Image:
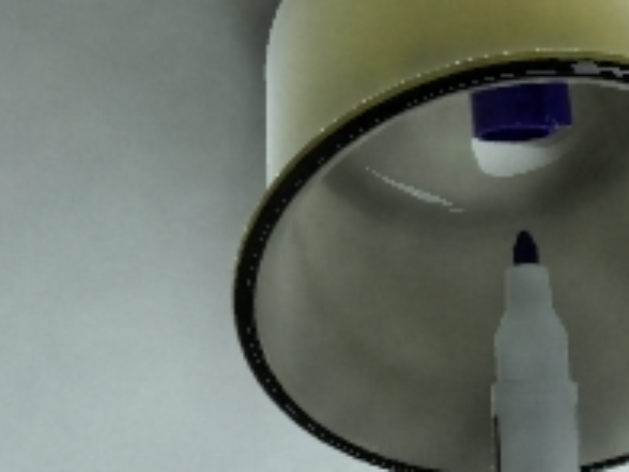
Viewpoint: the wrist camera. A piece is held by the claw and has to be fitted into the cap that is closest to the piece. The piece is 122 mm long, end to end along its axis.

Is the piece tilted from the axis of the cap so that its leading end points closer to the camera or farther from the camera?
farther
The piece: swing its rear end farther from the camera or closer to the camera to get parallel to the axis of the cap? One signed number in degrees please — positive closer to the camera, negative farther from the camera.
-12
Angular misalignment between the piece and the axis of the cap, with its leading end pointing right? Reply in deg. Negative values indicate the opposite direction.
1
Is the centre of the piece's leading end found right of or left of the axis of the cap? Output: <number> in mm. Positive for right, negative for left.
0.0
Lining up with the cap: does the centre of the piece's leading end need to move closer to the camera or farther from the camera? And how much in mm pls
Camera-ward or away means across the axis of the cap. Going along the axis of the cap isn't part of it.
Can't tell exactly from this view: probably between 3.0 mm closer and 10.0 mm farther. I'd look again from closer, or from another side.
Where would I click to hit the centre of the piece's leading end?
[524, 230]
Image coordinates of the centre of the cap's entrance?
[515, 134]
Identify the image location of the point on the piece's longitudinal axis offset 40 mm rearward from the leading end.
[536, 449]
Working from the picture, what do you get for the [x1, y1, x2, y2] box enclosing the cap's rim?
[479, 127, 550, 141]
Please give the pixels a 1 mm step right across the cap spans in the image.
5.4
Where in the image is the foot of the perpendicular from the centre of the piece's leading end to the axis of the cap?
[524, 234]
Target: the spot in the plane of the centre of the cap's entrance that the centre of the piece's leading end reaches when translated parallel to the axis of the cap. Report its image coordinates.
[514, 125]
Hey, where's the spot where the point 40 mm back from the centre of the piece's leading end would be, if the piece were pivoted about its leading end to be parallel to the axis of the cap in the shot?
[538, 448]
